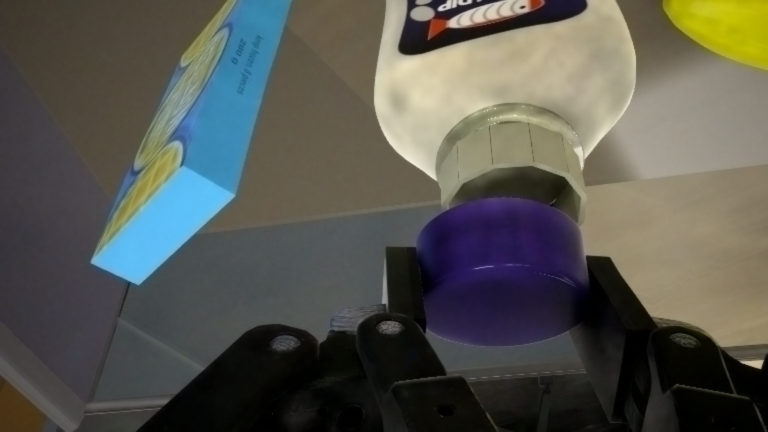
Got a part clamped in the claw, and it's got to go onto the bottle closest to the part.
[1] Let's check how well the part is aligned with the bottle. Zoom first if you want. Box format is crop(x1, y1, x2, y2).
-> crop(320, 80, 640, 400)
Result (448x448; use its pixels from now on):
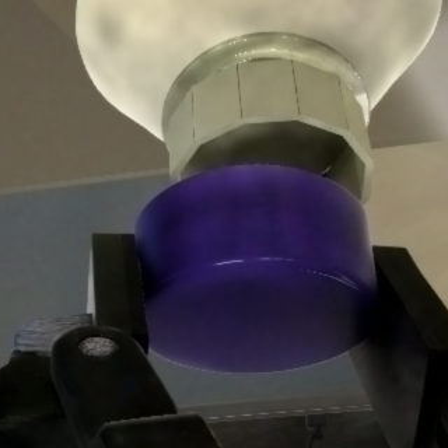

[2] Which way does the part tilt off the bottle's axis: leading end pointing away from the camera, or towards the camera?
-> Towards

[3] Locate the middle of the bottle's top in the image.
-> (270, 187)

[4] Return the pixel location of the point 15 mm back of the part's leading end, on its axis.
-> (252, 311)

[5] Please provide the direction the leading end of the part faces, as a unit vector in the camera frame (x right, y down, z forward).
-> [0.02, -0.83, 0.56]

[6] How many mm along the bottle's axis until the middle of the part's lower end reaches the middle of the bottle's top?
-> 10.3 mm

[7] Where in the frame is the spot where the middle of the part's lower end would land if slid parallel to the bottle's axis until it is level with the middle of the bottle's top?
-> (242, 189)

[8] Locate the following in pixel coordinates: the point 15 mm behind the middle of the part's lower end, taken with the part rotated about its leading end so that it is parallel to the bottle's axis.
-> (252, 304)
